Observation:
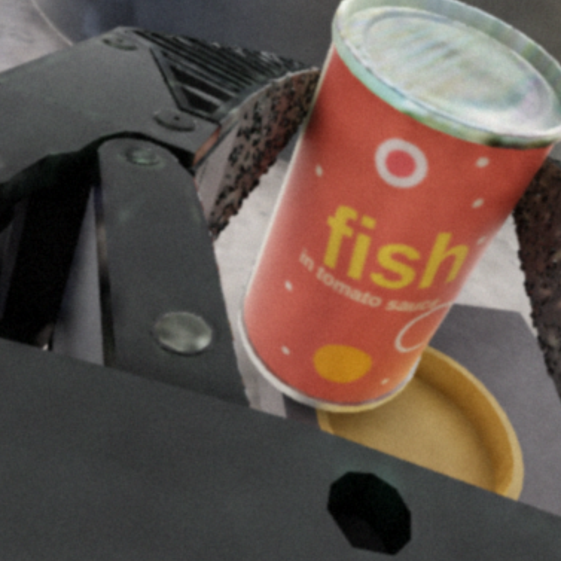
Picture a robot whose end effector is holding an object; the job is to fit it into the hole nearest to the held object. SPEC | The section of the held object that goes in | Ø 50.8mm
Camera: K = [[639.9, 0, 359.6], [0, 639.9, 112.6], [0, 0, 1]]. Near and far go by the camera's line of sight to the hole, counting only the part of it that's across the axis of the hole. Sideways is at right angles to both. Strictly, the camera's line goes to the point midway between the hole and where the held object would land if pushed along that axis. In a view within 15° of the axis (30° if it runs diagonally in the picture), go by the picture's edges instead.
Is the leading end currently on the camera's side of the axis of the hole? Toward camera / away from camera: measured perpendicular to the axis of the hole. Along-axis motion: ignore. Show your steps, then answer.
Leading end at [330, 321], hole at [419, 418]
Gap along the axis ≈ 6.8 mm
Pushed straight in, it lands at [322, 340]
Its miss has a component of 17.1 px away from the camera
Scale that way ≈ 2.62 px/mm
Offset = 17.1 / 2.62 = 6.5 mm
=> no

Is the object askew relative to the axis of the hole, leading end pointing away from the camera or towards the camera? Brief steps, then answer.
If it were straight, the object would be seen about 52° from end-on
It's seen about 40° from end-on
Its upper end leans 52 - 40 = 12° towards the camera, so its leading end points away from the camera
=> away

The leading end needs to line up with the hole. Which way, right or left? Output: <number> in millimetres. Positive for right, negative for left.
31.8

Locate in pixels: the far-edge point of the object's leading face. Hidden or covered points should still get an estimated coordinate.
[367, 264]

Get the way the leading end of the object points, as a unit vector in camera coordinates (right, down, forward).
[-0.31, 0.78, 0.54]
